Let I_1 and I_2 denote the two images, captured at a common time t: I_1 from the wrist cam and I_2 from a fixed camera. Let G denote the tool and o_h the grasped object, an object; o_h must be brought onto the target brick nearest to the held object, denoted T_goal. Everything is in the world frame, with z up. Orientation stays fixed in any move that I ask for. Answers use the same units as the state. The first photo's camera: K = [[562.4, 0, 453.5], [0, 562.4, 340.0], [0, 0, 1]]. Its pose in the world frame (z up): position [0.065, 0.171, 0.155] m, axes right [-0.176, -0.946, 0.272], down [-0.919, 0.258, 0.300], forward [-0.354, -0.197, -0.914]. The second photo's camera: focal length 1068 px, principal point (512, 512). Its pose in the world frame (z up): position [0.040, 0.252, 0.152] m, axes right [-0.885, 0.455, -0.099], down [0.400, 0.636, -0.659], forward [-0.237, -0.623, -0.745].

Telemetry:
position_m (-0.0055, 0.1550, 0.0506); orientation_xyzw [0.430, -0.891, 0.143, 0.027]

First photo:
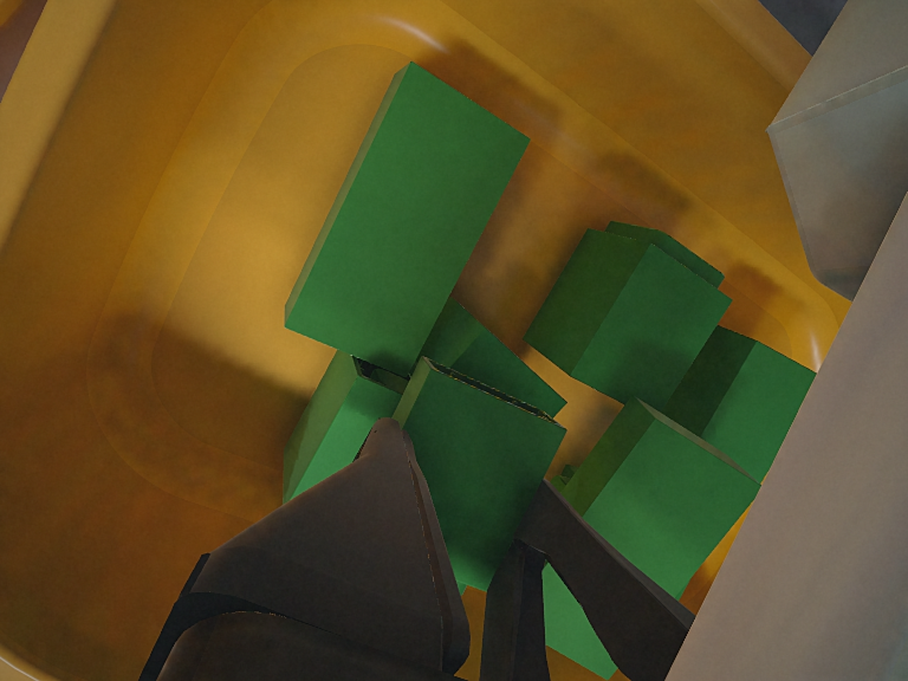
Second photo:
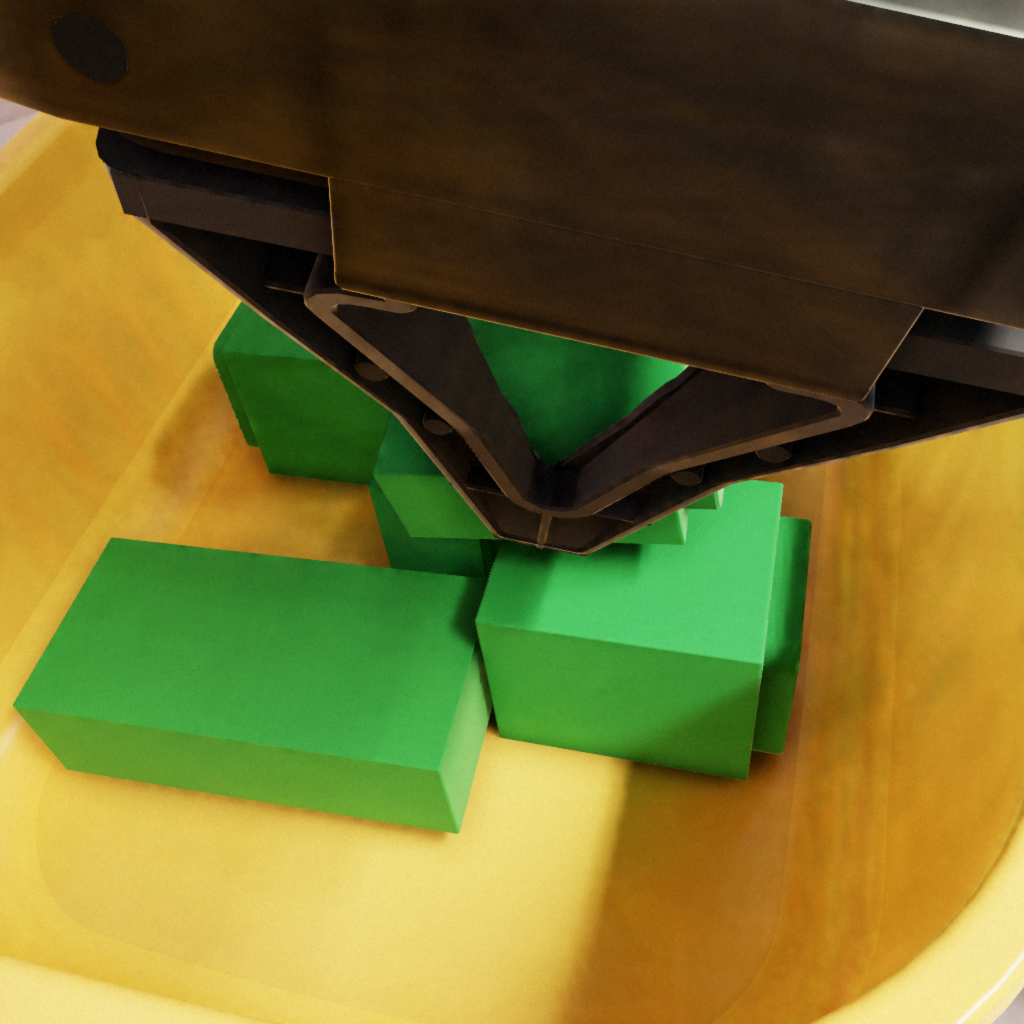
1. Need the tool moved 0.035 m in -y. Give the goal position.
(-0.0055, 0.1200, 0.0506)
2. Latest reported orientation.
[0.430, -0.891, 0.143, 0.027]
